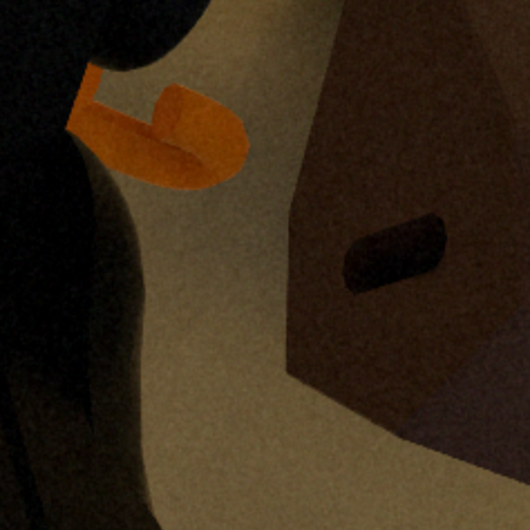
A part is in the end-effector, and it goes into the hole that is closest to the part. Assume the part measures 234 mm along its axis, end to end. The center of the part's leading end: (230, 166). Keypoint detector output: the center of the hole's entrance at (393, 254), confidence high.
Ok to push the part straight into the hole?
Not yet. Shift the part 2.6 mm toward the bottom of the picture and 1.6 mm further from the camera. Then guide it straight in.

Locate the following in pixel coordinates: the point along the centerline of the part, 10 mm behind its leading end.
(163, 136)

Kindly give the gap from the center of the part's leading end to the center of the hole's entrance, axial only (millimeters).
27.1 mm

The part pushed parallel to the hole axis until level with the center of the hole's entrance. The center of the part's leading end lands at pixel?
(409, 237)
